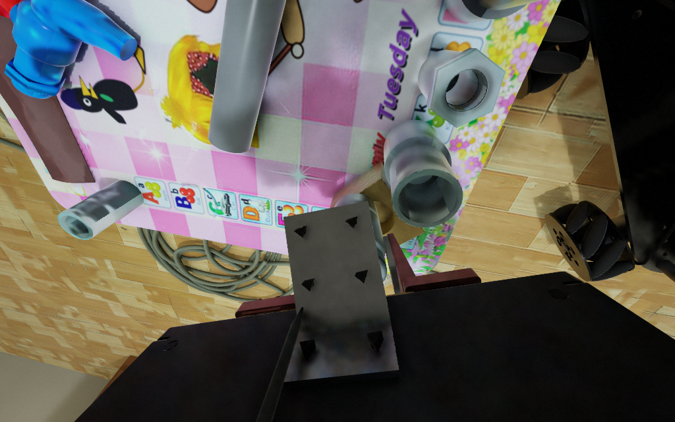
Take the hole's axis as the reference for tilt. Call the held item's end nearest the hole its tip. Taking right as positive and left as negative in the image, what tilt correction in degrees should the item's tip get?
6°
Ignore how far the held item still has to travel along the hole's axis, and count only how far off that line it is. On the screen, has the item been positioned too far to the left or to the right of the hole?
It has been positioned too far to the left.
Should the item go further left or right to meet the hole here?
right
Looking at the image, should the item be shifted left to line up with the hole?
No
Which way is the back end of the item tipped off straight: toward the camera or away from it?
The back end is tipped toward the camera.
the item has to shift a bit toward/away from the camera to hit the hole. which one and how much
away, 7.3 mm
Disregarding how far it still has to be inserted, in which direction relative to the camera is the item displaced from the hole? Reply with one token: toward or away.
toward
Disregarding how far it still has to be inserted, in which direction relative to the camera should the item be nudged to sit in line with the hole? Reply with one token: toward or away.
away
